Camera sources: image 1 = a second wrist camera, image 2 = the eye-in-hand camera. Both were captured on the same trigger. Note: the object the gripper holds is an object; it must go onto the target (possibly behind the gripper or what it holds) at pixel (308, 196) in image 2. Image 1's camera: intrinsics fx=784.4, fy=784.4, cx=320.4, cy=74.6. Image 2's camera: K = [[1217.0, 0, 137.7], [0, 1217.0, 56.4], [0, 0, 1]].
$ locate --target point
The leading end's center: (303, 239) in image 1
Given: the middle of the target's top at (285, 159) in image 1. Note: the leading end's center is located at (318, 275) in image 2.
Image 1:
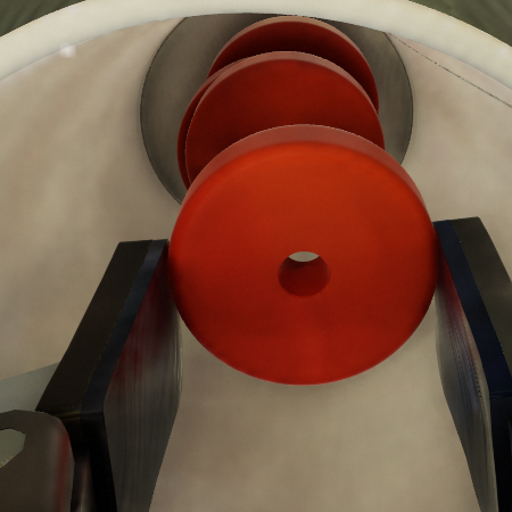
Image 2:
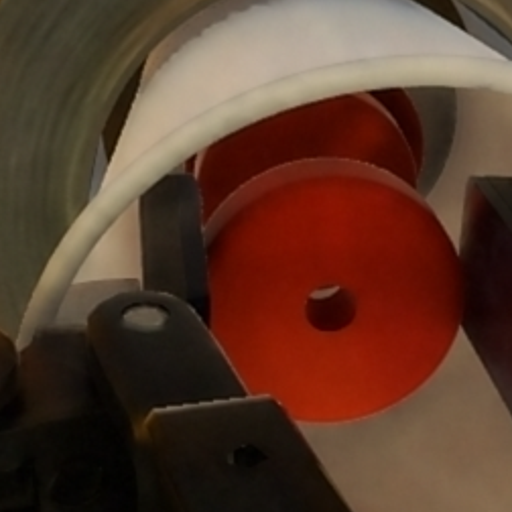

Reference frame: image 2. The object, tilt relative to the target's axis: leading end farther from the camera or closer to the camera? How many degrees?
farther, 1 deg
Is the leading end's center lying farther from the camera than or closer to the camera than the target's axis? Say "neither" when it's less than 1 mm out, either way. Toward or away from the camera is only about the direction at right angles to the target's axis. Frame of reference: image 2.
closer
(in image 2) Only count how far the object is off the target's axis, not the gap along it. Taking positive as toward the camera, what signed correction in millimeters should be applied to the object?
-2 mm
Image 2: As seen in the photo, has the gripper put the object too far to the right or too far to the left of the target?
It has put it too far to the left.
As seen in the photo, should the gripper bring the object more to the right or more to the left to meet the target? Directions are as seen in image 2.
It should bring it more to the right.
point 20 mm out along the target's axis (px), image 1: (285, 205)
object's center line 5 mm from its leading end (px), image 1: (303, 256)
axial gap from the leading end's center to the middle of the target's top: 30 mm
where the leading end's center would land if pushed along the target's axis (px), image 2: (292, 189)
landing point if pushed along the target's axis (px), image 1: (300, 165)
